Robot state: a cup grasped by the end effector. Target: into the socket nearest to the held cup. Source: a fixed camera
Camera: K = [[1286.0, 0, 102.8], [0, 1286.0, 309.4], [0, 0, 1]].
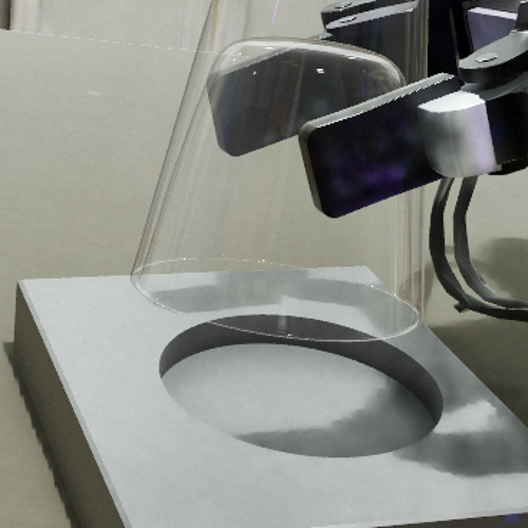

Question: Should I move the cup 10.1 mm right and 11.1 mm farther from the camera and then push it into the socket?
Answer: No. Tilt the cup's rear end 11 deg closer to the camera, pivoting on its leading end. Then make that move, and slide it straight in.
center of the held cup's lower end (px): (274, 296)
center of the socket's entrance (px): (299, 379)
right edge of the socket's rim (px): (443, 402)
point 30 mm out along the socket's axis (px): (316, 281)
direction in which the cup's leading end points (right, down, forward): [-0.11, 0.95, 0.28]
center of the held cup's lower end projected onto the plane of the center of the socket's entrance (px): (259, 392)
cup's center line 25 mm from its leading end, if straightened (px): (288, 207)
